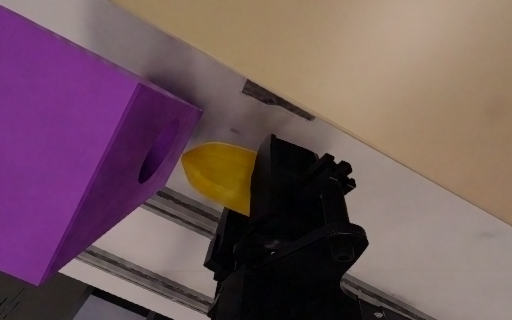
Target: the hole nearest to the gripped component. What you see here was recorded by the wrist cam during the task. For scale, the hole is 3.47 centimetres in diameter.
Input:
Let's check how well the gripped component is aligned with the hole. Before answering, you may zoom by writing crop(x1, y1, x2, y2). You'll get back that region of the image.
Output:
crop(110, 40, 300, 230)
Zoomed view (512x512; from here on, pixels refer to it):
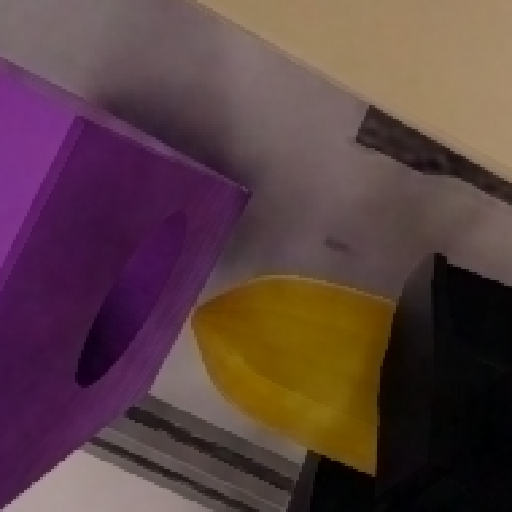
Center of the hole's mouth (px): (136, 298)
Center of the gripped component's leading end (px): (192, 314)
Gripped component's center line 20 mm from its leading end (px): (300, 354)
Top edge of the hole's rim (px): (185, 213)
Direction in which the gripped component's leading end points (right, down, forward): [-0.88, -0.36, -0.32]
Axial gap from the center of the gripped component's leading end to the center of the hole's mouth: 10.2 mm
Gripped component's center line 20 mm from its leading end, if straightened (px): (296, 368)
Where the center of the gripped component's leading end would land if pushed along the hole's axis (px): (138, 286)
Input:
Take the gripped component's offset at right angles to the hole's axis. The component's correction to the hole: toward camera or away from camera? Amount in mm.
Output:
Away from camera, 3.3 mm.
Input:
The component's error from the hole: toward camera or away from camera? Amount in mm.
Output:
Toward camera, 3.3 mm.
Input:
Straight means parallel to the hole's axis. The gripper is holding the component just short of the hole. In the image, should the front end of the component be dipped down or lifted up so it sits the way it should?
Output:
up
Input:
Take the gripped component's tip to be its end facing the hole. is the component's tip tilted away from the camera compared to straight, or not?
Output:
no
